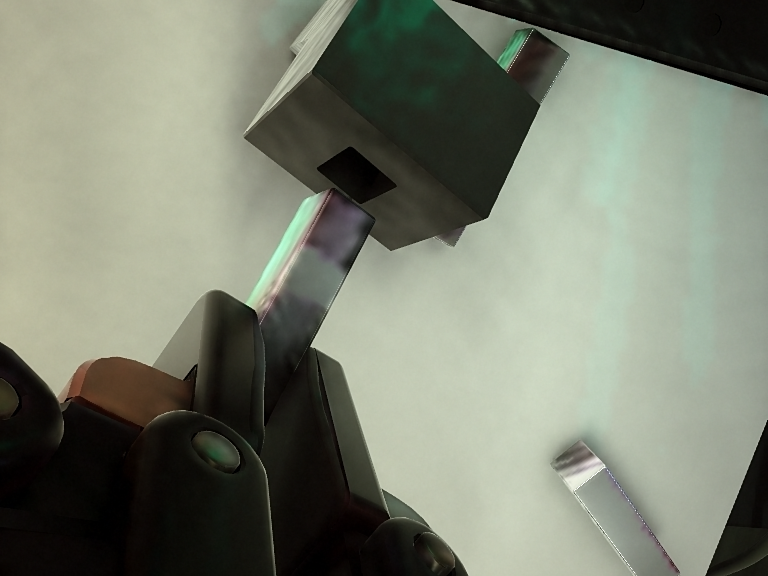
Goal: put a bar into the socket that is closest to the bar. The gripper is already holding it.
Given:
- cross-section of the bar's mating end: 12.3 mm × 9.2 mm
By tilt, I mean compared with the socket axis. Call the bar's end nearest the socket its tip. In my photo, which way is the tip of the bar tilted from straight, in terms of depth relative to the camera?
Toward the camera
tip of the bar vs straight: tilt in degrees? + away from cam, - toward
-6°
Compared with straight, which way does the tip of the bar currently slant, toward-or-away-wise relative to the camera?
Toward the camera
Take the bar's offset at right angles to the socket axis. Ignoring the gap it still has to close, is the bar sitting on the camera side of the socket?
Yes
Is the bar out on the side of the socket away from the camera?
No
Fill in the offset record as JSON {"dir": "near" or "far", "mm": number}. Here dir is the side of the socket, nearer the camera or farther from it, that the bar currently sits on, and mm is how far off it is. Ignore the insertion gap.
{"dir": "near", "mm": 4}
